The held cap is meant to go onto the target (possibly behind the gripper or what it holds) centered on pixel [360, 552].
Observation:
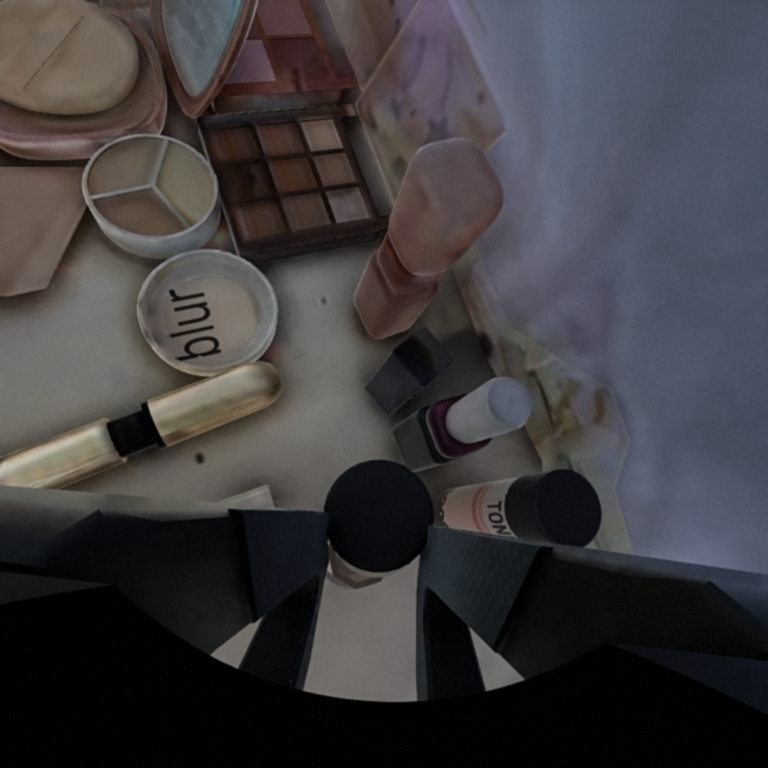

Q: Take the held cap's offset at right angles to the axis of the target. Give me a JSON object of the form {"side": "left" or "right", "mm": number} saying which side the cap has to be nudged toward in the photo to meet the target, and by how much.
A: {"side": "left", "mm": 1.2}
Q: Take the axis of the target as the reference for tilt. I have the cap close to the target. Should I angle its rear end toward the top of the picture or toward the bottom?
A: Bottom
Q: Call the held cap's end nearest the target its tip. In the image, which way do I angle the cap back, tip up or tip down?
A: Tip up
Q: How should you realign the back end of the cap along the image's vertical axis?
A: Tilt it down
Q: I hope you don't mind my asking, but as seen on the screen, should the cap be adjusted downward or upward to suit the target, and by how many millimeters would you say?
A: Downward, 5.8 mm
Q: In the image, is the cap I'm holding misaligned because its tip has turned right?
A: Yes
